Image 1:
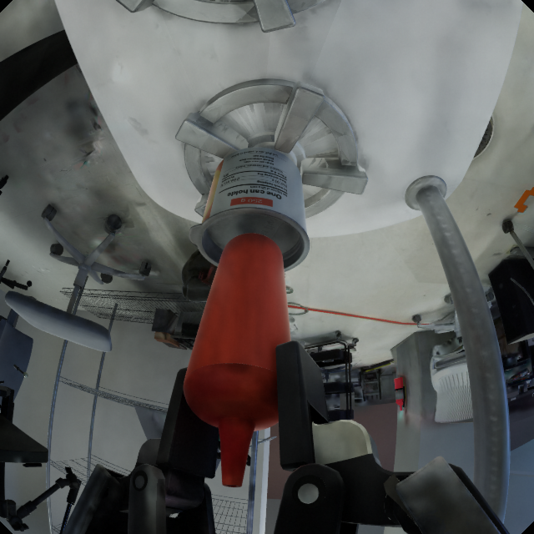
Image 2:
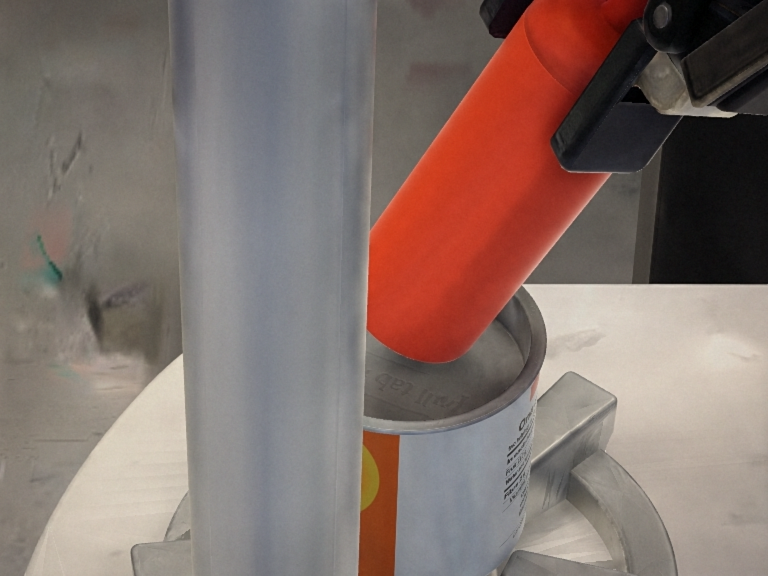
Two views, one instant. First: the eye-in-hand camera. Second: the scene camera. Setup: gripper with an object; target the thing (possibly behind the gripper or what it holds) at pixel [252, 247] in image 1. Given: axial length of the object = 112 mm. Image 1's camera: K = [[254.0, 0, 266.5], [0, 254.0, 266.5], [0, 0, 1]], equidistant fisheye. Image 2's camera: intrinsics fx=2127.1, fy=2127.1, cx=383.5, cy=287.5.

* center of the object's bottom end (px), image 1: (252, 259)
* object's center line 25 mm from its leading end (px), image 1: (249, 286)
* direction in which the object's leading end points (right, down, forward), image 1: [0.00, -0.53, 0.85]
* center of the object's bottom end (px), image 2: (407, 307)
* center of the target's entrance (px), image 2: (405, 333)
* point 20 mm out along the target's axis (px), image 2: (406, 266)
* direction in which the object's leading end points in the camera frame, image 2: [-0.46, 0.63, 0.63]
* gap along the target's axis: 8.5 mm
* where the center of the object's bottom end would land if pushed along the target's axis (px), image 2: (406, 334)
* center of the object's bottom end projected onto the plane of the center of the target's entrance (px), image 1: (253, 247)
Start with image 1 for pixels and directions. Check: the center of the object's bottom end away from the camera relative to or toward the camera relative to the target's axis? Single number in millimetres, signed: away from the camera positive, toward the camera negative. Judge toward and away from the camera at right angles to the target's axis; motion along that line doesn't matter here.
-0.5
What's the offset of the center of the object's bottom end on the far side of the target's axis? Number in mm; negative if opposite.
-0.5
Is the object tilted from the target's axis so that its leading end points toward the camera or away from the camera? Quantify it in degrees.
27.3° away
